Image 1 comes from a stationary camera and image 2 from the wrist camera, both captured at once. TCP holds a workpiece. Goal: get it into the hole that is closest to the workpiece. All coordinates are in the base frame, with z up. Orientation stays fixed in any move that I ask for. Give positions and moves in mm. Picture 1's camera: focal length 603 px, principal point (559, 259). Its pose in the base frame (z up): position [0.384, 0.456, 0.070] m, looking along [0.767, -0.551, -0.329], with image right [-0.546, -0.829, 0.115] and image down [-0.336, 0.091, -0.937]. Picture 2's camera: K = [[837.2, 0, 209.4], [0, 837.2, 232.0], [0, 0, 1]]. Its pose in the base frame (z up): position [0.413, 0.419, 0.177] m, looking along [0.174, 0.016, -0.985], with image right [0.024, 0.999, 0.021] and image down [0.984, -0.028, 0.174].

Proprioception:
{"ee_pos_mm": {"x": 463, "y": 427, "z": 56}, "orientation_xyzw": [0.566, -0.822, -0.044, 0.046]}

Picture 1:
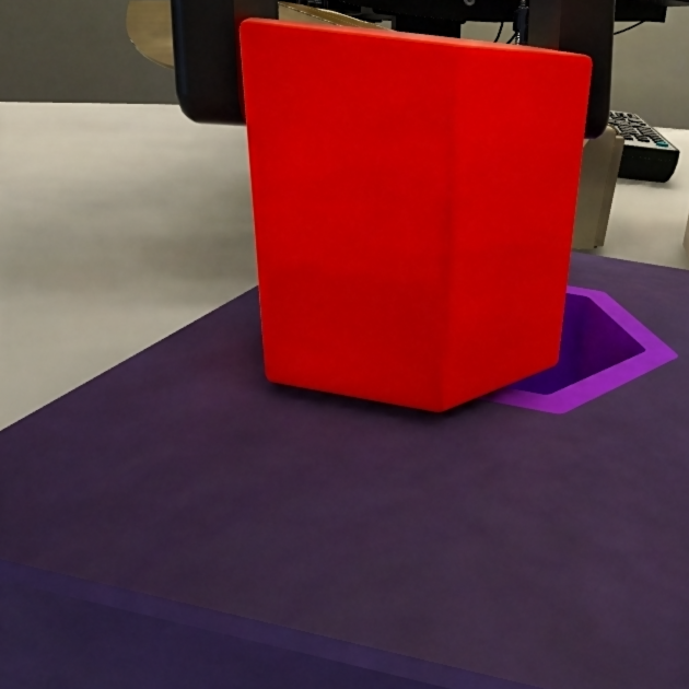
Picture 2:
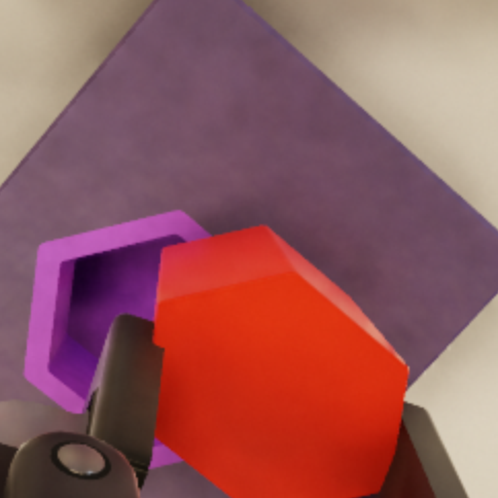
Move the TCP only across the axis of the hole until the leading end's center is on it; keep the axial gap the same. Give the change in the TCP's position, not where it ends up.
{"x": 5, "y": -17, "z": 0}
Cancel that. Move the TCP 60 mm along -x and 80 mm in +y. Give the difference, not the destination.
{"x": -60, "y": 80, "z": 0}
